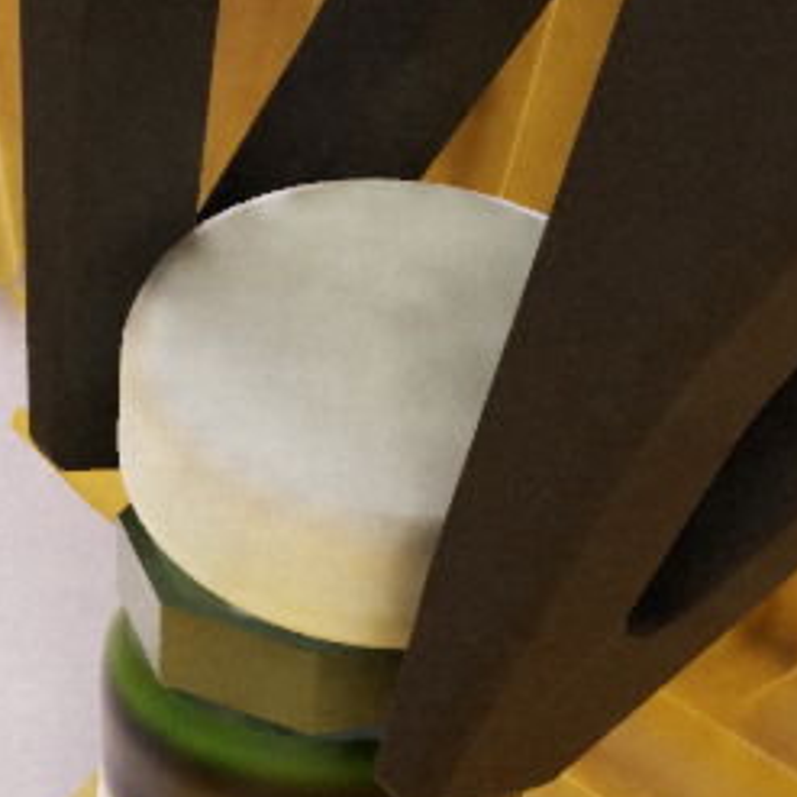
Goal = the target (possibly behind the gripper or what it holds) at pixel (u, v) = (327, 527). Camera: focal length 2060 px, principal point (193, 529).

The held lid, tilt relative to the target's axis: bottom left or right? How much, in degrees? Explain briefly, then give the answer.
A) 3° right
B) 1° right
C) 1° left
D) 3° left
Bottom at (386, 450)
10 mm back along its center line: (404, 324)
If it were straight, that would be at (396, 303)
The difference has a component of 8.7 px right
At about 17.32 px/mm, that's 8.7 / 17.32 = 0.5 mm
Its upper end leans asin(0.5 / 10) = 3° that way, so its bottom points left
=> D

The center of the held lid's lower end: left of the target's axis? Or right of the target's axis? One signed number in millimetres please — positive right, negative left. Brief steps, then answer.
Bottom at (386, 450), target at (327, 527)
Gap along the axis ≈ 7.9 mm
Pushed straight on, it lands at (379, 558)
Its miss has a component of 53.0 px right
Scale that way ≈ 15.71 px/mm
Offset = 53.0 / 15.71 = 3.4 mm
=> 3.4

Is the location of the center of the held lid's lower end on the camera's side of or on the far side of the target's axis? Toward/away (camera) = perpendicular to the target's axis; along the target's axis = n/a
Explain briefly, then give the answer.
Bottom at (386, 450), target at (327, 527)
Gap along the axis ≈ 7.9 mm
Pushed straight on, it lands at (379, 558)
Its miss has a component of 27.4 px towards the camera
Scale that way ≈ 8.58 px/mm
Offset = 27.4 / 8.58 = 3.2 mm
=> camera's side

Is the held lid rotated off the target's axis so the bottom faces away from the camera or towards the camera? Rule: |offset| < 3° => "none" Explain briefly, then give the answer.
If it were straight, the held lid would be seen about 59° from end-on
It's seen about 47° from end-on
Its upper end leans 59 - 47 = 12° towards the camera, so its bottom points away from the camera
=> away

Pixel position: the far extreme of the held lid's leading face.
(396, 282)

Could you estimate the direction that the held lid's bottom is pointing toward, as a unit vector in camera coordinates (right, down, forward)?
[-0.04, 0.70, 0.72]

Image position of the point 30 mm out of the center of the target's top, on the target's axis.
(350, 83)

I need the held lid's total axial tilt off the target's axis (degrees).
13°
